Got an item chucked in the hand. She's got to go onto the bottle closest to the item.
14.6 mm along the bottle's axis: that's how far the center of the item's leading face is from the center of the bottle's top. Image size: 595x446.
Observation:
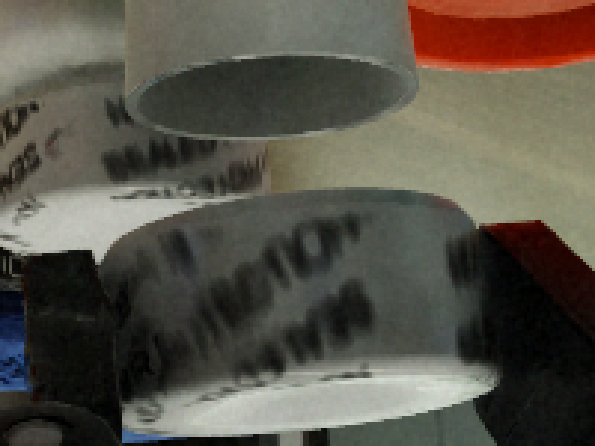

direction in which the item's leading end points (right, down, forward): [-0.08, -0.95, 0.31]
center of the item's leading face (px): (283, 235)
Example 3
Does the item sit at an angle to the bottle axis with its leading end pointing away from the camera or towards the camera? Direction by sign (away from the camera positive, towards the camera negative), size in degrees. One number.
1
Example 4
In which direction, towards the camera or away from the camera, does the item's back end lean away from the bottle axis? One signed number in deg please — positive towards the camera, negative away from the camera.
1
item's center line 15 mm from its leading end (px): (302, 382)
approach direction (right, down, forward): [-0.02, -0.95, 0.30]
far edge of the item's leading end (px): (285, 273)
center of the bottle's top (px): (269, 100)
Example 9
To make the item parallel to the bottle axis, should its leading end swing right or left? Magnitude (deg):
right, 4 degrees
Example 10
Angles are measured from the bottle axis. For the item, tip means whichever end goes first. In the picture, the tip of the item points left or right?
left
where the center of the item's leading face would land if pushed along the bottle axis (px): (274, 99)
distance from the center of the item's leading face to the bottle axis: 0.6 mm
